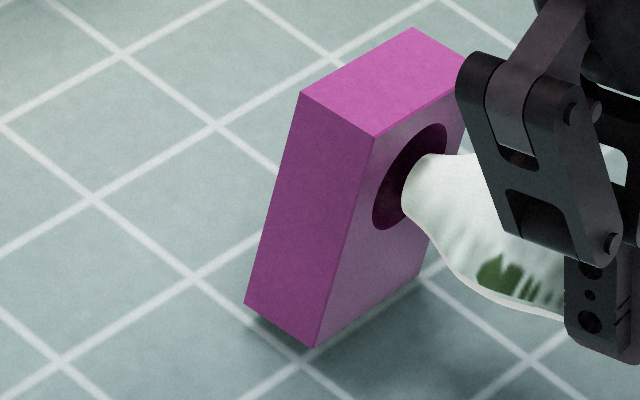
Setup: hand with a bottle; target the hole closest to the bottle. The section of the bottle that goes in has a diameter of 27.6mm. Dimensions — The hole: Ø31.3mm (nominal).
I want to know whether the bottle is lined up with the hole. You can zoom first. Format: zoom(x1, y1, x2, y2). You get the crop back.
zoom(310, 80, 540, 310)
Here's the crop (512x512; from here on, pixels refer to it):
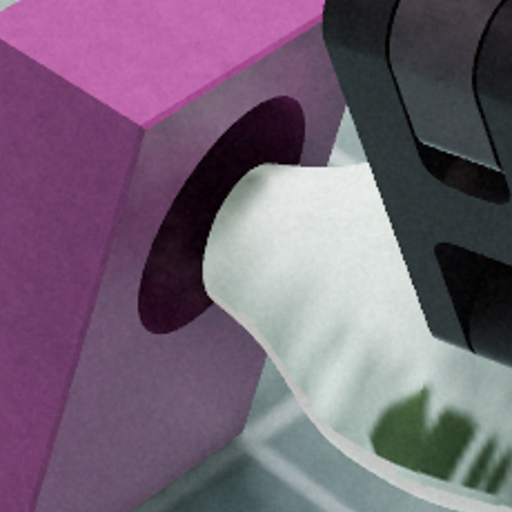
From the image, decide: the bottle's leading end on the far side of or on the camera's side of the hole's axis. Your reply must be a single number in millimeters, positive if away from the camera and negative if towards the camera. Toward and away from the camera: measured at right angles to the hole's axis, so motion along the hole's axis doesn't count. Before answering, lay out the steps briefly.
Leading end at [239, 230], hole at [222, 215]
Gap along the axis ≈ 1.7 mm
Pushed straight in, it lands at [228, 223]
Its miss has a component of 8.9 px away from the camera
Scale that way ≈ 3.09 px/mm
Offset = 8.9 / 3.09 = 2.9 mm
So: +2.9
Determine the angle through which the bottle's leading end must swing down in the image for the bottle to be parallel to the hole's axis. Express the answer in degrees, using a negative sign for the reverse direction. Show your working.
Leading end at [239, 230]
20 mm back along its center line: [386, 293]
If it were straight, that would be at [380, 318]
The difference has a component of 24.7 px up in the image
At about 8.87 px/mm, that's 24.7 / 8.87 = 2.8 mm
Its rear end leans asin(2.8 / 20) = 8° that way, so its leading end points down in the image
So: -8
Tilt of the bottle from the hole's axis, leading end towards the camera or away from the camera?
away
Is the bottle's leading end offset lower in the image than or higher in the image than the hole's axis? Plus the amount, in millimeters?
0.4 mm lower
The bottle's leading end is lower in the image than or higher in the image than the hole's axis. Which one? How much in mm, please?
0.4 mm lower
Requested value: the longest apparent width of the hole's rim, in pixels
275
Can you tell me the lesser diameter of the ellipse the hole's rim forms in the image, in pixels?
97
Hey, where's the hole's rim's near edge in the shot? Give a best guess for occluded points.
[180, 189]
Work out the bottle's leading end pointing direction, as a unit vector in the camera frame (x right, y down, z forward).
[-0.81, -0.35, 0.47]
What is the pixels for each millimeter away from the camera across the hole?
3.1
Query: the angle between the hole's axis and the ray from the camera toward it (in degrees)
69
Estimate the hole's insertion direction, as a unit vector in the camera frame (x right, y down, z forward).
[-0.78, -0.50, 0.38]
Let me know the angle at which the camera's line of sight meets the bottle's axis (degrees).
64
